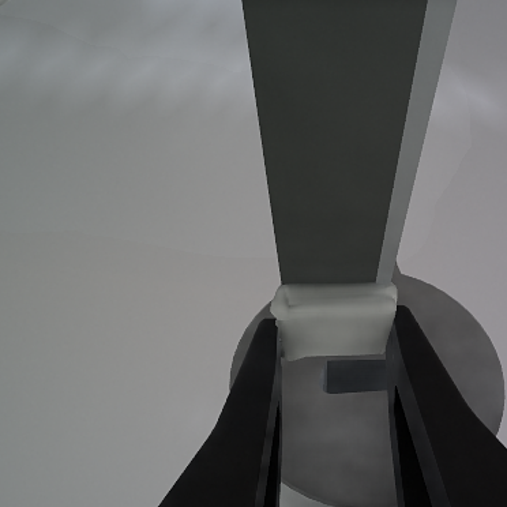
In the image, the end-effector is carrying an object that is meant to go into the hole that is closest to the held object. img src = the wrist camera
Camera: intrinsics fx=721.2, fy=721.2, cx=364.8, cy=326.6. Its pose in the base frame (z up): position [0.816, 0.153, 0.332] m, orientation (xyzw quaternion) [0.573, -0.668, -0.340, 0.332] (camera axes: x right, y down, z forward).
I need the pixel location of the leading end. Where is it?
(334, 346)

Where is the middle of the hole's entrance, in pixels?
(368, 376)

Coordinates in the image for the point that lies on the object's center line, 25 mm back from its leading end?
(337, 303)

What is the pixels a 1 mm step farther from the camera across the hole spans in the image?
3.4

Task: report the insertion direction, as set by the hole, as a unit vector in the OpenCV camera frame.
[-0.06, 0.55, 0.83]

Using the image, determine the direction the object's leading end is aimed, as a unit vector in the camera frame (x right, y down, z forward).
[-0.06, 0.32, 0.94]

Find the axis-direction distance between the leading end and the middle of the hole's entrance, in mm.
33.9

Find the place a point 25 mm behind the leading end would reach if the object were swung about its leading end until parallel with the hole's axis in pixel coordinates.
(337, 272)

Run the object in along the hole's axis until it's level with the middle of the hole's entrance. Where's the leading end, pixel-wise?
(331, 419)

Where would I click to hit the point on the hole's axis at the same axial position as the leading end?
(377, 298)

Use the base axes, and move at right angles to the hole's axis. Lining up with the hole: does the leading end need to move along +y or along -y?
-y

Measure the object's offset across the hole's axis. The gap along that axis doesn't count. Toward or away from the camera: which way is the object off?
Toward the camera

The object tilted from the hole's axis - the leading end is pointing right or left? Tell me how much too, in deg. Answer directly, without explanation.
1° left

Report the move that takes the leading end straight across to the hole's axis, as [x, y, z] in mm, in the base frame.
[-1.7, -9.6, -11.9]

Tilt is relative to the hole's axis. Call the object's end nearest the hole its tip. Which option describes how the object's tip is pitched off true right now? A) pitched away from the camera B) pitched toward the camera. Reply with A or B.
A

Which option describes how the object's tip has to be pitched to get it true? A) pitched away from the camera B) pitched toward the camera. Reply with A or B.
B

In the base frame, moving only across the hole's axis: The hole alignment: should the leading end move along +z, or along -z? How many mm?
11.9 mm -z

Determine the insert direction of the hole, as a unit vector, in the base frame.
[-0.98, 0.18, 0.00]

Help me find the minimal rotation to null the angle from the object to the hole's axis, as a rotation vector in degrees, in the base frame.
[3, 14, -1]
